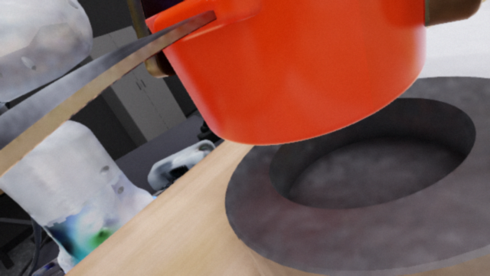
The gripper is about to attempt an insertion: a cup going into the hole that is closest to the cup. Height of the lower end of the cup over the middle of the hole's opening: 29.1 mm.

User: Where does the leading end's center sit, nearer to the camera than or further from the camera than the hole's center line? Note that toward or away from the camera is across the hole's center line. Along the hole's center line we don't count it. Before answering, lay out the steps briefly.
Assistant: Leading end at (302, 82), hole at (354, 142)
Gap along the axis ≈ 29.1 mm
Pushed straight in, it lands at (333, 163)
Its miss has a component of 14.0 px nearer to the camera
Scale that way ≈ 1.54 px/mm
Offset = 14.0 / 1.54 = 9.1 mm
Answer: nearer

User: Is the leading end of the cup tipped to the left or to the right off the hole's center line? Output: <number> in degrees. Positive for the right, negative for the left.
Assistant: -4

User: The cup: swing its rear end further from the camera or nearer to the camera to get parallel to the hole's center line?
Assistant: further

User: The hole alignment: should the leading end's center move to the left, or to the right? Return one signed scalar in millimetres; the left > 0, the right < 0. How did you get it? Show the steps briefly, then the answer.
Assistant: Leading end at (302, 82), hole at (354, 142)
Gap along the axis ≈ 29.1 mm
Pushed straight in, it lands at (333, 163)
Its miss has a component of 26.2 px to the left
Scale that way ≈ 3.12 px/mm
Offset = 26.2 / 3.12 = 8.4 mm
Answer: -8.4
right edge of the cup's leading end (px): (415, 45)
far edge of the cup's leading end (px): (296, 52)
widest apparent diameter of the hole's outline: 212 px
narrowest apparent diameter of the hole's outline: 101 px
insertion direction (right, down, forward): [0.43, 0.84, 0.34]
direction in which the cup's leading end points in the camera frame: [0.38, 0.78, 0.49]
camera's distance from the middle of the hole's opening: 10.0 cm
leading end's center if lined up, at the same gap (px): (327, 64)
